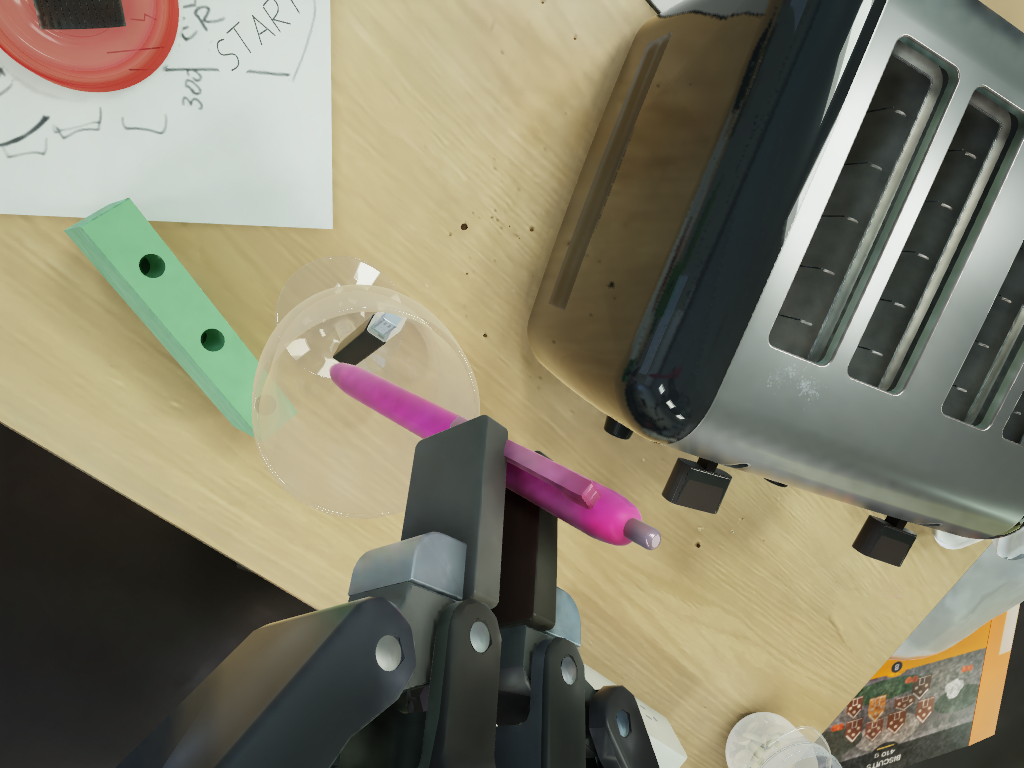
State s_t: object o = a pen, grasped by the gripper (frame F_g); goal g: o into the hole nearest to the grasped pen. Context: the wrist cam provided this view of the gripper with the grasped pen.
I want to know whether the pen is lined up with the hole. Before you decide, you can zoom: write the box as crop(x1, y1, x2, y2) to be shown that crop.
crop(140, 220, 500, 580)
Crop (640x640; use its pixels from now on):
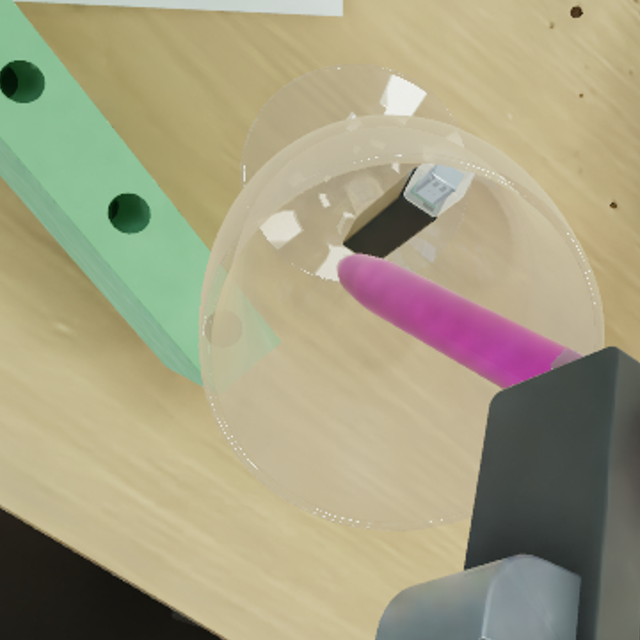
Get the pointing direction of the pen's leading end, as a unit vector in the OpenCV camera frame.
[-0.59, -0.22, 0.77]
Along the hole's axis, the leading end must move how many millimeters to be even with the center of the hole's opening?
144.5 mm
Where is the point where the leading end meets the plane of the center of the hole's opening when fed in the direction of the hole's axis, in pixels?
[108, 203]
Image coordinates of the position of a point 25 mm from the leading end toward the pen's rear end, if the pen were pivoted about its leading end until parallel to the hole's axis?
[409, 283]
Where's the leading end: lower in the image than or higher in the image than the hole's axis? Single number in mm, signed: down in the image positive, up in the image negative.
-1.2
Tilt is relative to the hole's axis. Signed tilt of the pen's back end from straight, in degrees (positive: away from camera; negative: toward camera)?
-2.3°
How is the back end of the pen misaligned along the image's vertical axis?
Tilted down
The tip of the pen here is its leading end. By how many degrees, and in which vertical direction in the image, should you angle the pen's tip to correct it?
5.7° down
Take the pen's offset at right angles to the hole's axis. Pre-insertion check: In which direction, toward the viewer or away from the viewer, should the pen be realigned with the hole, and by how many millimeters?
Away from the viewer, 6.0 mm
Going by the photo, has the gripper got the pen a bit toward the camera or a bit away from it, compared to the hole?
A bit toward the camera, 6.0 mm.
